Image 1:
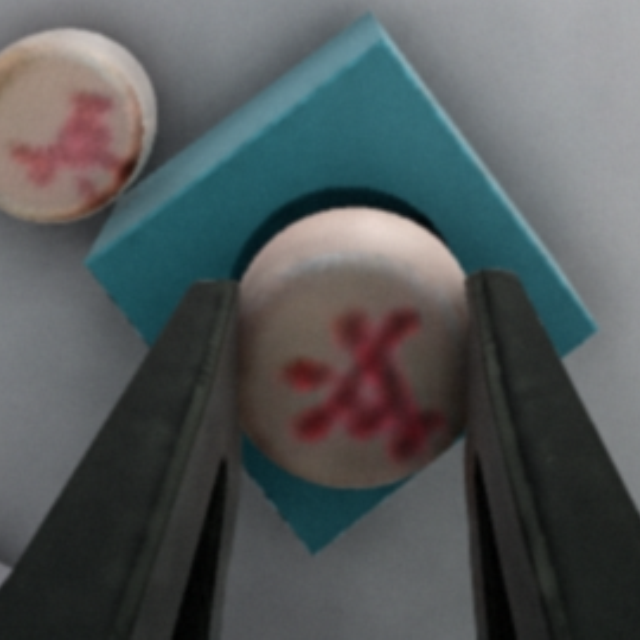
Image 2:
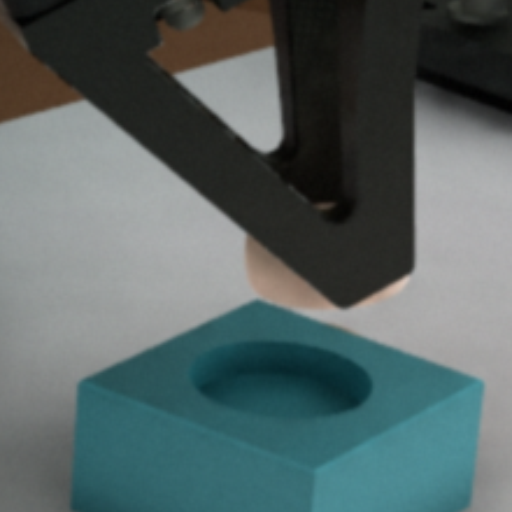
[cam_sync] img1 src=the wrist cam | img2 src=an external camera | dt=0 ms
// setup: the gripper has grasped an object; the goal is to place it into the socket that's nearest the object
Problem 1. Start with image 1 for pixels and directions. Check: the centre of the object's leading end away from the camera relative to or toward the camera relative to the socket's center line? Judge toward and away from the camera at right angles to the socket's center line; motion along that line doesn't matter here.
Toward

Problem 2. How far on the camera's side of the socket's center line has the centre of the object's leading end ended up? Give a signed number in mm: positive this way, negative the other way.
6.5

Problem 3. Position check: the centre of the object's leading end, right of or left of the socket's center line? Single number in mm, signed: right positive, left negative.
1.1

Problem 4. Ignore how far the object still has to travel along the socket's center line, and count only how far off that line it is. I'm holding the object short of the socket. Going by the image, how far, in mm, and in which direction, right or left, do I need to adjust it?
1.1 mm, left

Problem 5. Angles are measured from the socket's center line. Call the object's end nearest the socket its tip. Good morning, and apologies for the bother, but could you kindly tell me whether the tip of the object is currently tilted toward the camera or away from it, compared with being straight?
Toward

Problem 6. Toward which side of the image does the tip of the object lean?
Right

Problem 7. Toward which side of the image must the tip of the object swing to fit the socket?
Left

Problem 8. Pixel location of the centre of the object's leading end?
[355, 315]

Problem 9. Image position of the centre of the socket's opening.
[344, 303]

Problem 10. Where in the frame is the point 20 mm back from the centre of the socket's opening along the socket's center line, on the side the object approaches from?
[352, 394]

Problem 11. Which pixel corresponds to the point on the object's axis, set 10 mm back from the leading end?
[352, 375]

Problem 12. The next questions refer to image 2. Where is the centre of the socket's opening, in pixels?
[280, 378]

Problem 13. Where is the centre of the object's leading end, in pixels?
[328, 284]

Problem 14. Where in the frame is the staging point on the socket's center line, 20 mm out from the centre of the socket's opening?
[290, 265]

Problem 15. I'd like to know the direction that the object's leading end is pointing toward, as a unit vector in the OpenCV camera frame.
[0.01, 0.92, 0.39]

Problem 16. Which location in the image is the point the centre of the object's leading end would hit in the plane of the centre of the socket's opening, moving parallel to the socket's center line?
[320, 377]

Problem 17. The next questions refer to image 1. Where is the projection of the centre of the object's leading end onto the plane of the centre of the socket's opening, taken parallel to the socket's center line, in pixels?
[347, 251]
